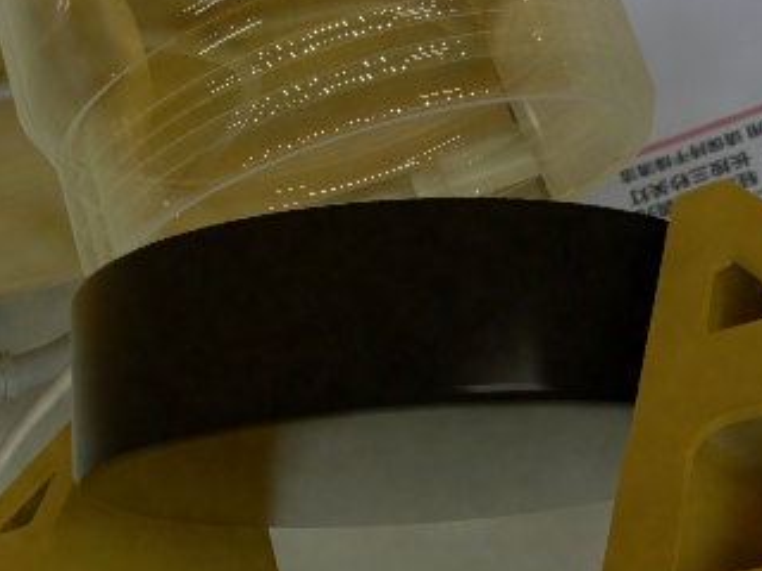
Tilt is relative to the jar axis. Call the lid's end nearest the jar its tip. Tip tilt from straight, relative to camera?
4° away from the camera.
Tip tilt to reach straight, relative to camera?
4° toward the camera.
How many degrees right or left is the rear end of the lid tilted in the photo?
12° left.
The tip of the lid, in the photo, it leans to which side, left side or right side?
right
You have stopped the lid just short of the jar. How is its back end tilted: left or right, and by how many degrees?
Left, 12°
